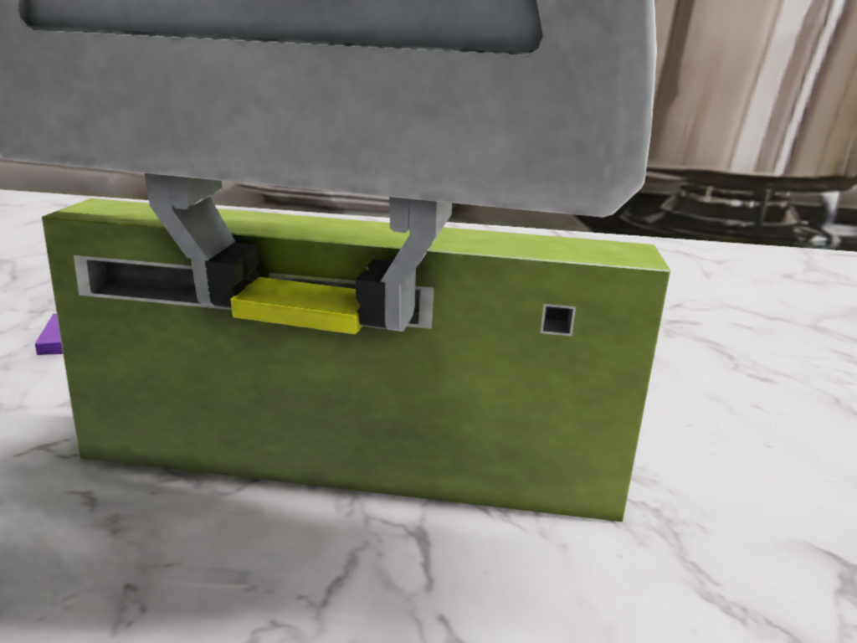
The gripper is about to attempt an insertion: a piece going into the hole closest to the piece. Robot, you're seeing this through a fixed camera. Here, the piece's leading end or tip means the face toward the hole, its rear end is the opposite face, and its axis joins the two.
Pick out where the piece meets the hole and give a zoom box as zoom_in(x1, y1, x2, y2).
zoom_in(150, 100, 500, 450)
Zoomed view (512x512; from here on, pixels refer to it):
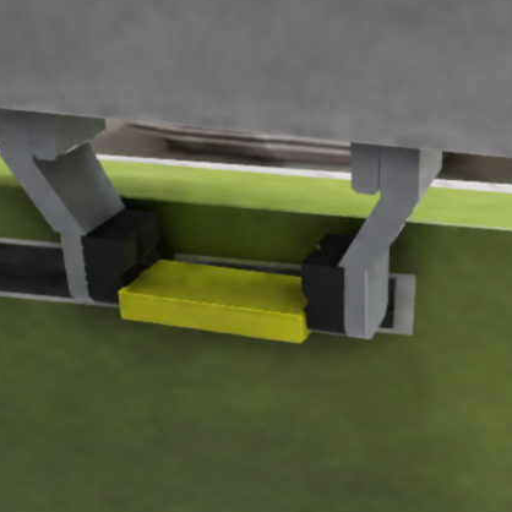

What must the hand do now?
Swing the piece's rear end 7.3 degrees right and 4.1 degrees up in the image, pivoting on its leading end. Move the piece 10.4 mm right and 4.6 mm down in the image. Then guide it straight in.

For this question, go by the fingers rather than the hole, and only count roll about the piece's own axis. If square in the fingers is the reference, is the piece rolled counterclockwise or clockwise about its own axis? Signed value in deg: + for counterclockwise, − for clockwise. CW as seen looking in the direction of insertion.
0.1
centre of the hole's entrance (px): [293, 294]
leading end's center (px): [242, 282]
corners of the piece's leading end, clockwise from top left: [157, 258], [330, 280], [330, 307], [159, 285]
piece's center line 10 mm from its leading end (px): [225, 300]
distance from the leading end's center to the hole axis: 11.4 mm
